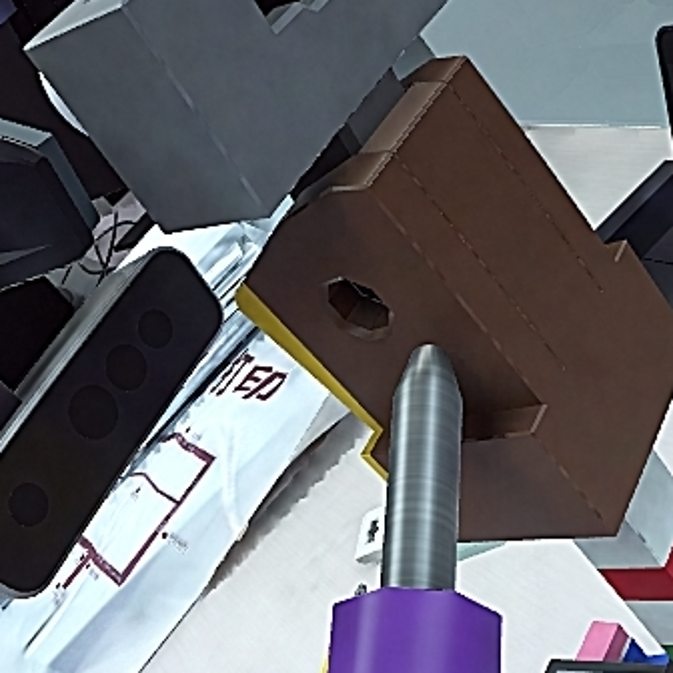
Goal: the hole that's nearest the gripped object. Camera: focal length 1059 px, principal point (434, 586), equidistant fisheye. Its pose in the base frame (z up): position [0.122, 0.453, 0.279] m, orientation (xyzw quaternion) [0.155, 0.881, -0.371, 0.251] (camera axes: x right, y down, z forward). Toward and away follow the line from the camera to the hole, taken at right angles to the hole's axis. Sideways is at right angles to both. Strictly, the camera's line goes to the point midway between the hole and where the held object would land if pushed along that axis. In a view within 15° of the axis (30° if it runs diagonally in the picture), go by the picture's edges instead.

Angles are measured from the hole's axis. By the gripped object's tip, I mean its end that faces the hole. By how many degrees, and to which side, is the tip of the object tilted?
21° to the left
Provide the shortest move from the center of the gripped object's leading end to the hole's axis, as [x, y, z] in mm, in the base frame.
[6.3, -4.4, 6.2]
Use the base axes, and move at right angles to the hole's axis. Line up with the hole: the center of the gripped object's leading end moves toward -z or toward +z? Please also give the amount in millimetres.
6 mm +z
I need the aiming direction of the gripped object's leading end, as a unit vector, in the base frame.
[-0.32, -0.91, 0.26]
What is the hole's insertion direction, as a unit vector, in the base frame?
[-0.58, -0.81, 0.00]
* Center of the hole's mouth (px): (355, 309)
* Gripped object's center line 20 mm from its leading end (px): (421, 522)
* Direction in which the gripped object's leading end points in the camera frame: [0.04, -0.91, 0.41]
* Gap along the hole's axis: 2 mm
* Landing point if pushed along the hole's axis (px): (439, 338)
